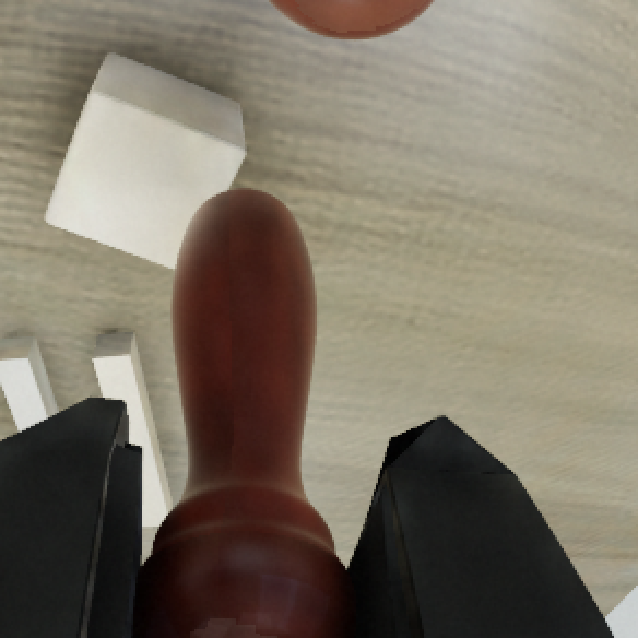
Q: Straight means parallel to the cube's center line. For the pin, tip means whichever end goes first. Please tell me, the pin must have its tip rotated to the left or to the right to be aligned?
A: To the left.
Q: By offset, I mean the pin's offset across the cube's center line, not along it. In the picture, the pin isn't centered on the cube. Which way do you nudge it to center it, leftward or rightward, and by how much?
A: Leftward, 17.4 mm
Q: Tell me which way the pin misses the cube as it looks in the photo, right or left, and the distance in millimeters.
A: Right, 17.4 millimeters
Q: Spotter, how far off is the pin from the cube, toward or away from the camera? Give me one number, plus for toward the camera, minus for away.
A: +4.4 mm
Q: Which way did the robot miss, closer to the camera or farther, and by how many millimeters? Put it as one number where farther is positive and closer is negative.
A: -4.4 mm
